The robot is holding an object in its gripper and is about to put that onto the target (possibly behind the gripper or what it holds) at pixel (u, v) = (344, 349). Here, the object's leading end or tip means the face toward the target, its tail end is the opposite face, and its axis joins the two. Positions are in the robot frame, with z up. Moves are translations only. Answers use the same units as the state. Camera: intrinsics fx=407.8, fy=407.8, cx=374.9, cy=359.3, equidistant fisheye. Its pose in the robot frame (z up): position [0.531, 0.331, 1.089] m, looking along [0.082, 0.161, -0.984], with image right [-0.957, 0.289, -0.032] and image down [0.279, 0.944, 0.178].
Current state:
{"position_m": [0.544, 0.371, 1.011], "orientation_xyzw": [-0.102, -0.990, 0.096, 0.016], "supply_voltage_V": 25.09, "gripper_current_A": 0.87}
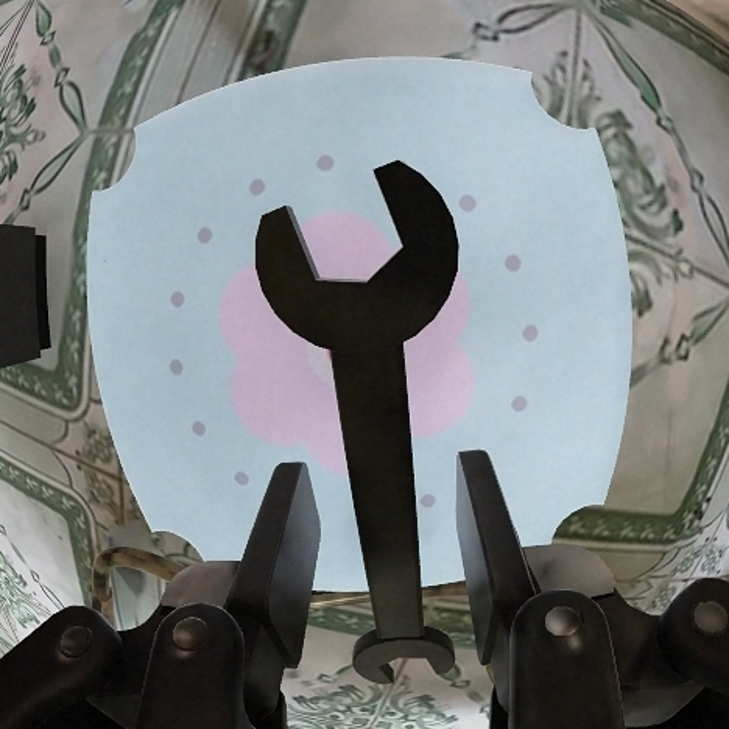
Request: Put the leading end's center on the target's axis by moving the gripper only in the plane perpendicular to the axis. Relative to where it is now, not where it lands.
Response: [0.006, -0.032, 0.000]
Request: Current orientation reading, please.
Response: [-0.102, -0.990, 0.096, 0.016]
